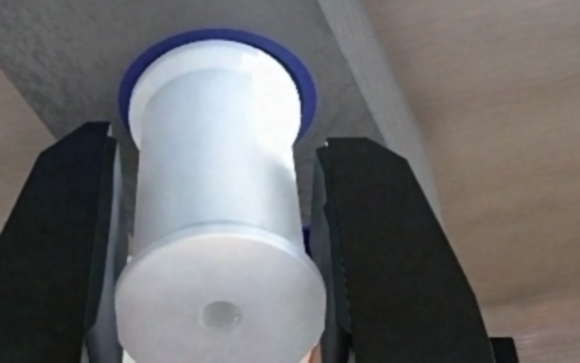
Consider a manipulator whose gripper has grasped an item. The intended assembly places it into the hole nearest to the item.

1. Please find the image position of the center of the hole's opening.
(217, 104)
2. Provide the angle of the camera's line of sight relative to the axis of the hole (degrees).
44
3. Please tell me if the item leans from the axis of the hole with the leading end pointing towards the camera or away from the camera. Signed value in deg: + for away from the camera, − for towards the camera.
9
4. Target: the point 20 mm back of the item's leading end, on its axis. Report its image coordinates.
(216, 183)
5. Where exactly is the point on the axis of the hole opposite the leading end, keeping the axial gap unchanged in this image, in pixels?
(217, 113)
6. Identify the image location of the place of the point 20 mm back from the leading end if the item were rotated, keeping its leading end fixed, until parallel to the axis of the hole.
(214, 197)
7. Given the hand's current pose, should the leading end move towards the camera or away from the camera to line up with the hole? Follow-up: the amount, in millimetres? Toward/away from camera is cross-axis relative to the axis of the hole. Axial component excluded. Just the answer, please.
0.5 mm away
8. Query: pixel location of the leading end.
(214, 111)
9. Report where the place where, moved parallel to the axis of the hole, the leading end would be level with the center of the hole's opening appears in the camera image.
(214, 102)
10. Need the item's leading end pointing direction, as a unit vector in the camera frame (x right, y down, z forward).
[-0.04, -0.54, 0.84]
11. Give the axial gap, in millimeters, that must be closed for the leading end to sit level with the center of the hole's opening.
2.4 mm
